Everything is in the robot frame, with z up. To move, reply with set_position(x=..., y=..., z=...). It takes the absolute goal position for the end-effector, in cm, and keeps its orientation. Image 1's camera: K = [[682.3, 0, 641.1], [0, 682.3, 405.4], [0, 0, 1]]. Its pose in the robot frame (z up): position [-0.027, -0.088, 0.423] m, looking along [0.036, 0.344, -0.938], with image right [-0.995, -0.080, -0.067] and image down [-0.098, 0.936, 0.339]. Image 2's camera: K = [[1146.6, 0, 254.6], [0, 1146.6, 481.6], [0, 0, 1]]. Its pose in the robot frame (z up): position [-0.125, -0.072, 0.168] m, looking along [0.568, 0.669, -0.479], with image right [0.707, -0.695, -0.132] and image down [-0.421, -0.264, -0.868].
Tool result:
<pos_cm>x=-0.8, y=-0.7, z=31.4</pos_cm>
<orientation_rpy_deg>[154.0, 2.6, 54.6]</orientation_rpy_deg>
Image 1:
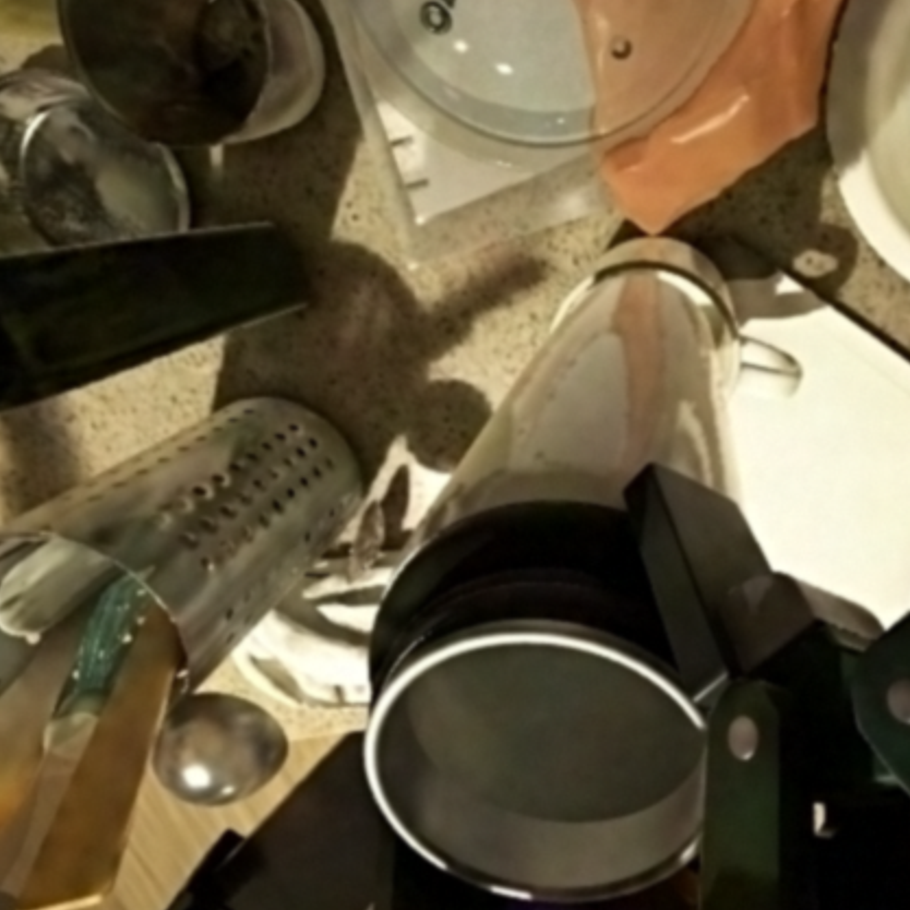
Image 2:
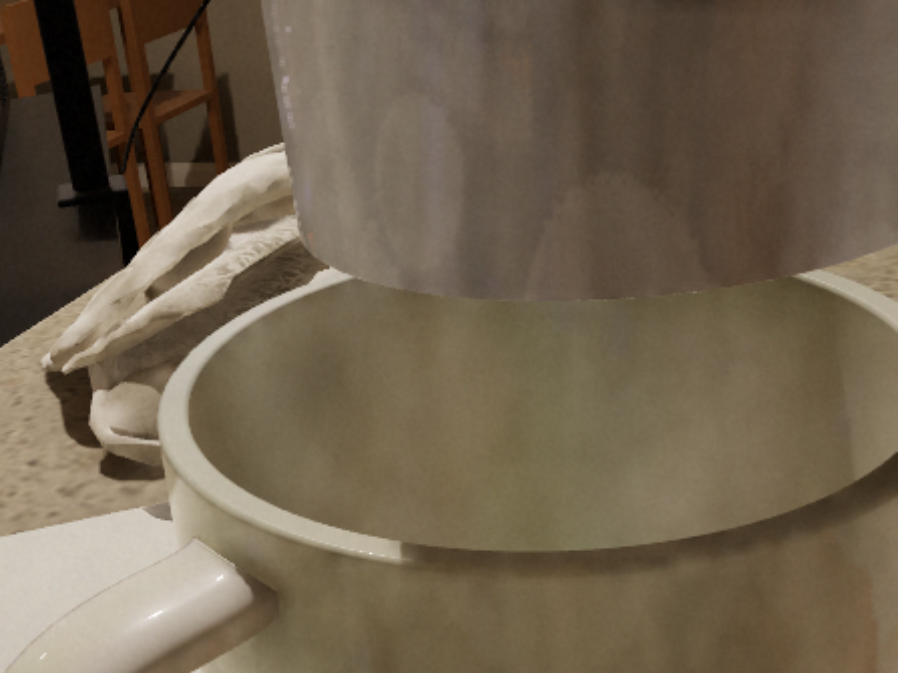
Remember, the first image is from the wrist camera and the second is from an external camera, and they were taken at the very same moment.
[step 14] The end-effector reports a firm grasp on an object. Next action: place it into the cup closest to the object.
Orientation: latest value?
[154.0, 2.6, 54.6]
